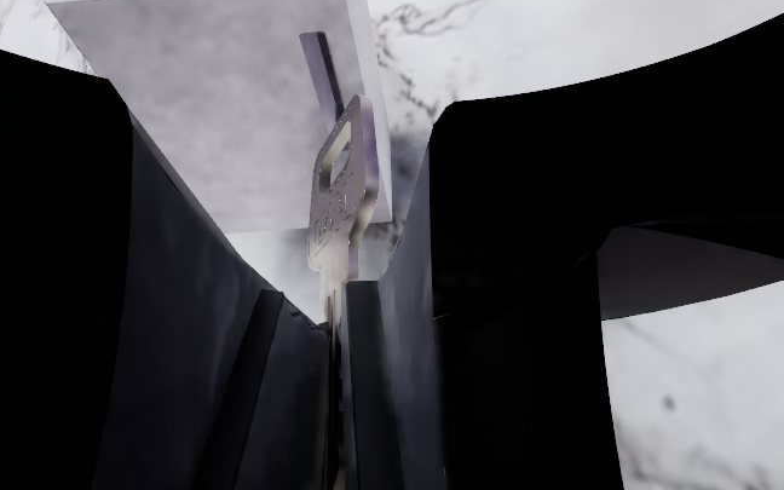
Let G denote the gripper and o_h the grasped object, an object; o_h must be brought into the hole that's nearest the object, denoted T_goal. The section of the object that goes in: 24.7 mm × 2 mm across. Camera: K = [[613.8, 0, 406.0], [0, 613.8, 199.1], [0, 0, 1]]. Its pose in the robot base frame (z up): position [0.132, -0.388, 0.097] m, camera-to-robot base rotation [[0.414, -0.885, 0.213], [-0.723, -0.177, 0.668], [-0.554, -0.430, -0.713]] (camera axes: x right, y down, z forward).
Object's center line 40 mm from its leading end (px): (336, 396)

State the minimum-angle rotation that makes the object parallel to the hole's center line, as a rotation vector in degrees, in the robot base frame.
[-3, 4, 3]
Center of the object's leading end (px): (340, 126)
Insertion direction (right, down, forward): [-0.04, -0.84, 0.54]
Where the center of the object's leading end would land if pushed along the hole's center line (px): (340, 114)
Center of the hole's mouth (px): (329, 98)

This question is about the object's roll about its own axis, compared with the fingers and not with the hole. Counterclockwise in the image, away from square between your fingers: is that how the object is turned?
No

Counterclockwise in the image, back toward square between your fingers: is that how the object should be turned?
Yes

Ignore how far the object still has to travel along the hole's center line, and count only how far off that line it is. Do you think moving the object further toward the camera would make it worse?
No

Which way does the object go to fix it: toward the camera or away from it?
Toward the camera, 3.5 mm.

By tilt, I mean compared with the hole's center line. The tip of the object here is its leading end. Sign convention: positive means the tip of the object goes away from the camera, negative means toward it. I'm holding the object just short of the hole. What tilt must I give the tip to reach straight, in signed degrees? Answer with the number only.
6
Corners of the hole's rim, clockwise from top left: (298, 33), (324, 30), (354, 149), (334, 151)

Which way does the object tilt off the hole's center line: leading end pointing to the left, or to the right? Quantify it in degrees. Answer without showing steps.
Left, 1°

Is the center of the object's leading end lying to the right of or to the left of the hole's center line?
Right

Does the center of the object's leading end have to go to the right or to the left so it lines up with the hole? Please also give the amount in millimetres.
Left, 1.7 mm
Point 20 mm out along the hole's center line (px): (325, 211)
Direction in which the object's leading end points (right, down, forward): [-0.04, -0.89, 0.45]
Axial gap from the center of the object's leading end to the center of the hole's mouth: 2.5 mm

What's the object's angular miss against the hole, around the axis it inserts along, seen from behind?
29 degrees clockwise

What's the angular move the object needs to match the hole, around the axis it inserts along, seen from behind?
29 degrees counterclockwise
